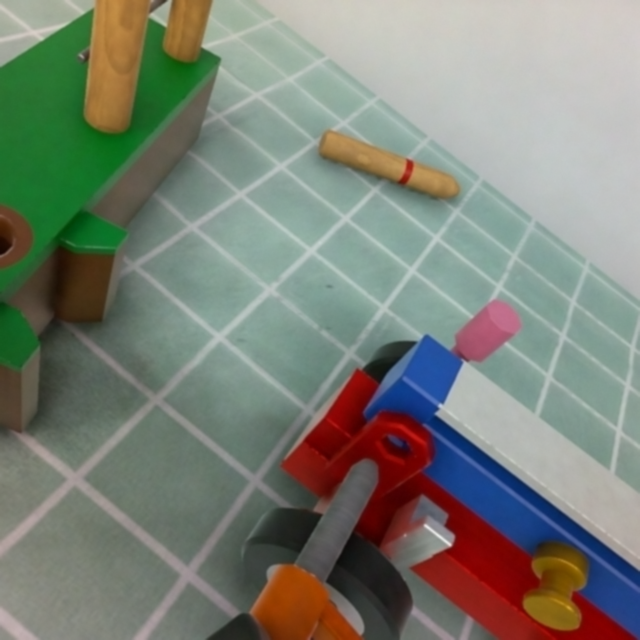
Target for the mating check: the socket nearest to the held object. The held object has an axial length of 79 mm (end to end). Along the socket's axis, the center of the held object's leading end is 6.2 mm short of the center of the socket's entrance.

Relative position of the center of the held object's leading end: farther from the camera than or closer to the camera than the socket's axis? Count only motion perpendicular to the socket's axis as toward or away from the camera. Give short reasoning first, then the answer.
Leading end at (370, 464), socket at (395, 449)
Gap along the axis ≈ 6.2 mm
Pushed straight in, it lands at (379, 447)
Its miss has a component of 6.2 px farther from the camera
Scale that way ≈ 2.13 px/mm
Offset = 6.2 / 2.13 = 2.9 mm
So: Farther
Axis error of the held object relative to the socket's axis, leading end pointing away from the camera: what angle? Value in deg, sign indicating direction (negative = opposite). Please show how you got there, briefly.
If it were straight, the held object would be seen about 56° from end-on
It's seen about 55° from end-on
Its rear end leans 56 - 55 = 1° closer to the camera, so its leading end points farther from the camera
So: 1
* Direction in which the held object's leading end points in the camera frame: [0.47, -0.55, 0.69]
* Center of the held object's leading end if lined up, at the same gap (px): (386, 466)
